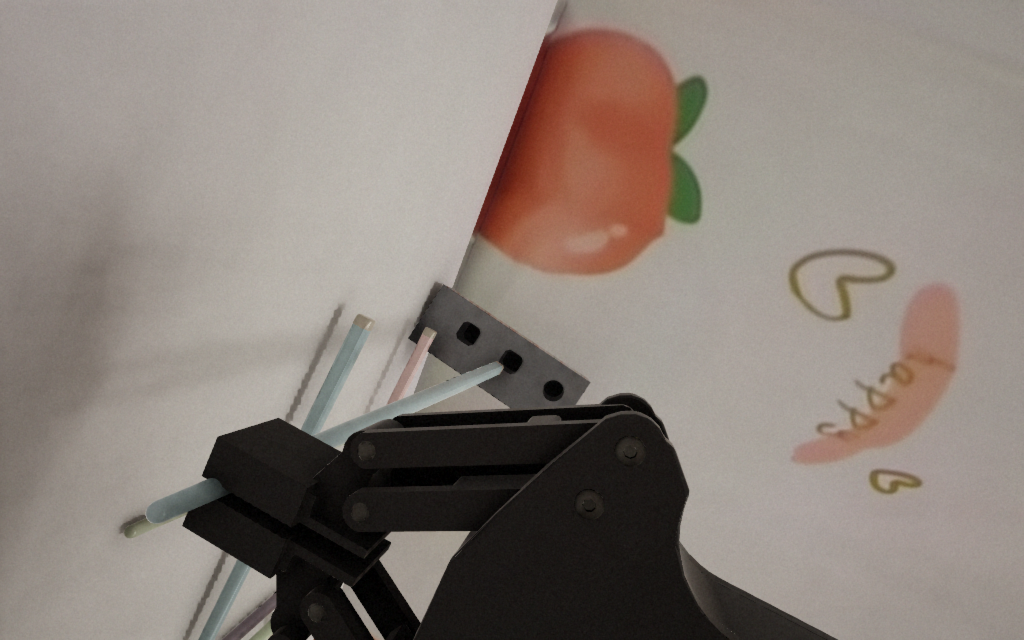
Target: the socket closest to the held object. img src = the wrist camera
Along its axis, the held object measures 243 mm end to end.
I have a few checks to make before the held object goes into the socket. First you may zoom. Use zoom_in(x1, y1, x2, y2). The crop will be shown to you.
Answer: zoom_in(450, 310, 550, 410)
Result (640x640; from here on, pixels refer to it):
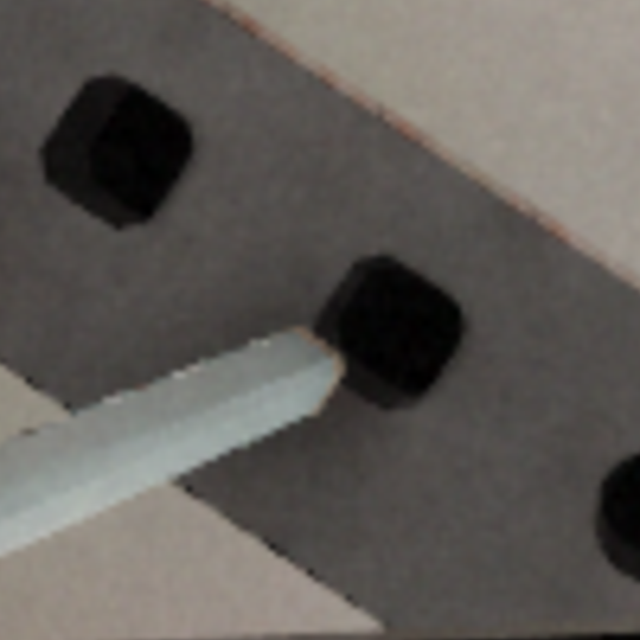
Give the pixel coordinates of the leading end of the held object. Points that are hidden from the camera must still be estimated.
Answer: (303, 369)
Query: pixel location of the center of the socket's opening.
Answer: (386, 332)
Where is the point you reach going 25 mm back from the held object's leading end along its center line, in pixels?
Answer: (239, 397)
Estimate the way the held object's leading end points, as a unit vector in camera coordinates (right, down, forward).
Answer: [0.19, -0.01, 0.98]
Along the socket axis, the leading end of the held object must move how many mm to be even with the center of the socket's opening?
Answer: Can't tell exactly when looking along the axis: roughly 0 to 16 mm. A look from the side would help.
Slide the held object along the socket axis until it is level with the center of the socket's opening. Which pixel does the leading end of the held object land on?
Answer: (311, 365)
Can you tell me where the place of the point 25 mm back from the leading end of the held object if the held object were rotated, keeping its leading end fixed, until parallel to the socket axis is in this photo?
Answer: (270, 385)
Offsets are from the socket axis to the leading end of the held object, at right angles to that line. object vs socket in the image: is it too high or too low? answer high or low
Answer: low
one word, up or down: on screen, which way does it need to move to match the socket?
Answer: up
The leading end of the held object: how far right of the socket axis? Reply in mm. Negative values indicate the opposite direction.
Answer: -7.1
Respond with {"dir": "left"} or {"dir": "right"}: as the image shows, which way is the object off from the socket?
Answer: {"dir": "left"}
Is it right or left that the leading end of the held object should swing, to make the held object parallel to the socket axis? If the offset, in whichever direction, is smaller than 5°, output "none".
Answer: left
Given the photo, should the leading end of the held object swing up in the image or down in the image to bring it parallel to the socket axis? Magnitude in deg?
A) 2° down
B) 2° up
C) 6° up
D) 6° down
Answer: A
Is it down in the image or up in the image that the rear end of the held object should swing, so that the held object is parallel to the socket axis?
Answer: up
